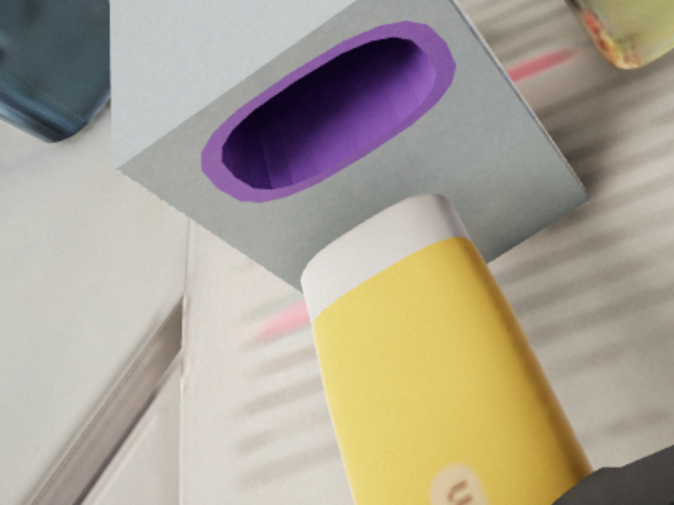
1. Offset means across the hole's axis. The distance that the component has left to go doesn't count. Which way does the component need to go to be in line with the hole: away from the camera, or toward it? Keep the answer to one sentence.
It needs to go toward the camera.
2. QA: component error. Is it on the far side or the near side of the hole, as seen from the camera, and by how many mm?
Far side, 19 mm
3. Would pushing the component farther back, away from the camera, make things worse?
Yes
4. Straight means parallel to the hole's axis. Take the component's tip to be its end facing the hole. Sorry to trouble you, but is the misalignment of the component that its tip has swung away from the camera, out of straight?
No
